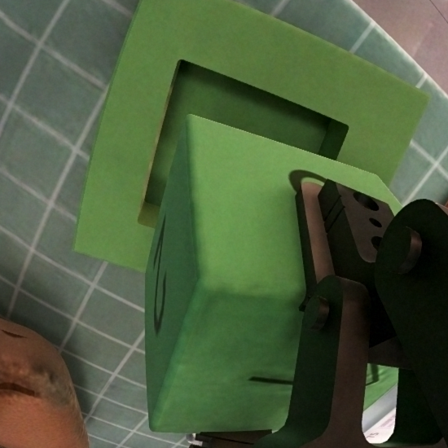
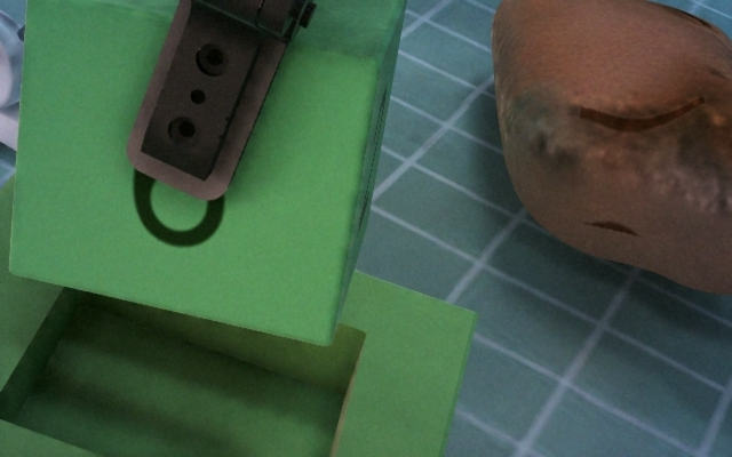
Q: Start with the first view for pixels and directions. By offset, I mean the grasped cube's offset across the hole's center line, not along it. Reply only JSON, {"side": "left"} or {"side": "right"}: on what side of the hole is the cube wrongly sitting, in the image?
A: {"side": "right"}
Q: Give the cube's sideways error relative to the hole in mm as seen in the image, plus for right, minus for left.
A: +1 mm
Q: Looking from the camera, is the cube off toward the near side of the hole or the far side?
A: Far side
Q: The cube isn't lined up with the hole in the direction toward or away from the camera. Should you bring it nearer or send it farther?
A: Nearer
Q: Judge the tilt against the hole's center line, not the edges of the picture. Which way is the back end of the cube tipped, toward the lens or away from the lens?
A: Away from the lens
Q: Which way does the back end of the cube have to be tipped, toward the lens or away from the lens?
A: Toward the lens
